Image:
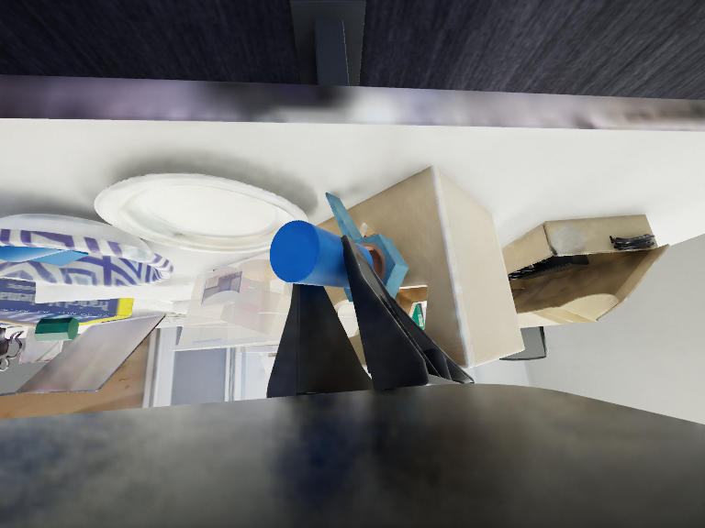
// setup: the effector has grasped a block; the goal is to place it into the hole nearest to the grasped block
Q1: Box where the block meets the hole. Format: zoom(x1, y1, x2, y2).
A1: zoom(250, 170, 420, 340)
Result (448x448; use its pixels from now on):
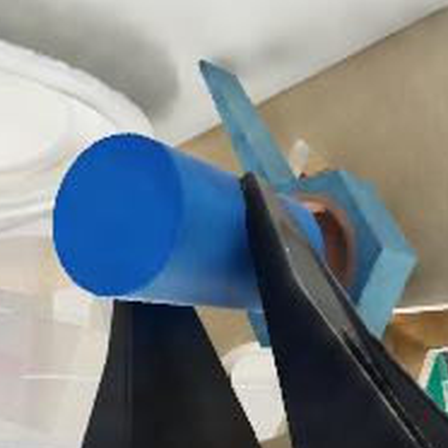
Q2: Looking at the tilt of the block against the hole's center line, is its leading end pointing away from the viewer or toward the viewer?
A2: Away
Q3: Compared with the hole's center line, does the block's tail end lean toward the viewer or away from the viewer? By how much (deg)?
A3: 13 deg toward
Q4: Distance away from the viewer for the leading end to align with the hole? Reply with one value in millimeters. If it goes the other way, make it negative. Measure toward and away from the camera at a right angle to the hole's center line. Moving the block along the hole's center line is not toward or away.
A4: 0.0
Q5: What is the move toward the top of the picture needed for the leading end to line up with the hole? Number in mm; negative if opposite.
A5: 0.0
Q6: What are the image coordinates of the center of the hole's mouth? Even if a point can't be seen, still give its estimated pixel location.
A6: [298, 260]
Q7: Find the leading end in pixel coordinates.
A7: [269, 253]
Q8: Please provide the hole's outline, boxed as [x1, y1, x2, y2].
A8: [253, 202, 347, 319]
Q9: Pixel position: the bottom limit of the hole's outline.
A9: [284, 318]
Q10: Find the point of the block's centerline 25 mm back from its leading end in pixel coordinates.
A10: [217, 240]
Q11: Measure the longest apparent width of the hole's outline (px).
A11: 119
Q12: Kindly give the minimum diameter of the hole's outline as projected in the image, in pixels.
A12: 92
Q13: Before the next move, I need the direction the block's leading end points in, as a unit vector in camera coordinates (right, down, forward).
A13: [0.45, 0.12, 0.88]
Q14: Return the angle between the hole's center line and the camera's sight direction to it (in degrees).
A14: 39
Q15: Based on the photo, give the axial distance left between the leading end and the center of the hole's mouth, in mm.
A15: 11.6
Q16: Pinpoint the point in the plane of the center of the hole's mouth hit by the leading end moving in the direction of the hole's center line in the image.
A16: [298, 260]
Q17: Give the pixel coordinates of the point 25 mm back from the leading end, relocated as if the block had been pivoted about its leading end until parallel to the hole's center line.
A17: [197, 236]
